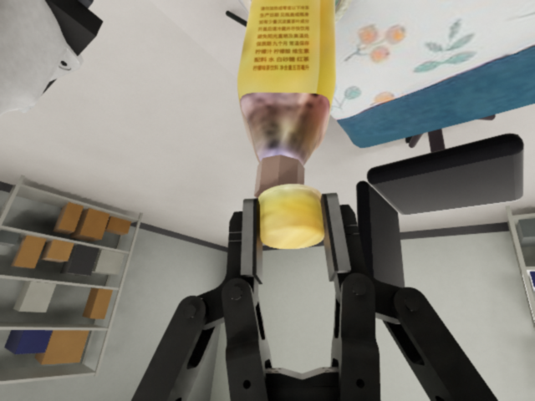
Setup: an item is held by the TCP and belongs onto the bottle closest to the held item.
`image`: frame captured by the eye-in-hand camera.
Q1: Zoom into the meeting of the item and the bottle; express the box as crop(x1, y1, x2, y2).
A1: crop(240, 160, 360, 280)
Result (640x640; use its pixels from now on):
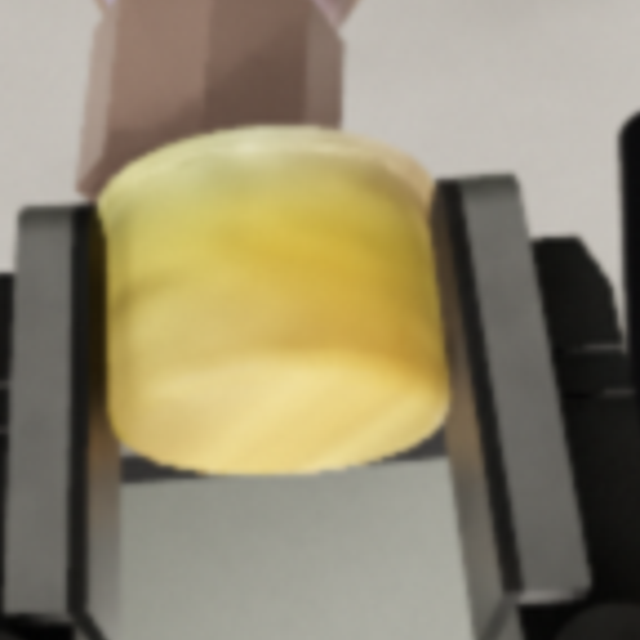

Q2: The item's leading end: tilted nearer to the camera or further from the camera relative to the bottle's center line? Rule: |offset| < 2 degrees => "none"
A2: Further

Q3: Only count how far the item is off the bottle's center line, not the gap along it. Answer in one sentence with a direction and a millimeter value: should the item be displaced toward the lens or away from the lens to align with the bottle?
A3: It should be displaced 6.6 mm away from the lens.

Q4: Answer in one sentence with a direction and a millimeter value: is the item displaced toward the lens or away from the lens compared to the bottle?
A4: It is displaced 6.6 mm toward the lens.

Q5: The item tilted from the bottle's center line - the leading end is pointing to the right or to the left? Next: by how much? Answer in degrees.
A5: Left, 7 degrees

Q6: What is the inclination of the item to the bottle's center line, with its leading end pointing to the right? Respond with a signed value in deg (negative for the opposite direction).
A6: -7

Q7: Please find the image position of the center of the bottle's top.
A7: [204, 197]

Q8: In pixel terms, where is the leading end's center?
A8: [264, 208]

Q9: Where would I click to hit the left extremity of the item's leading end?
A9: [96, 214]

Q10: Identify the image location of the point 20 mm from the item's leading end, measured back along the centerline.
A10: [278, 407]

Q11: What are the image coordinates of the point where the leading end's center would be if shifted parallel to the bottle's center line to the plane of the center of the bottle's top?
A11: [266, 175]

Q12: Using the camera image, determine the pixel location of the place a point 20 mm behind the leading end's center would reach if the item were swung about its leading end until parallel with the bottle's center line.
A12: [251, 411]
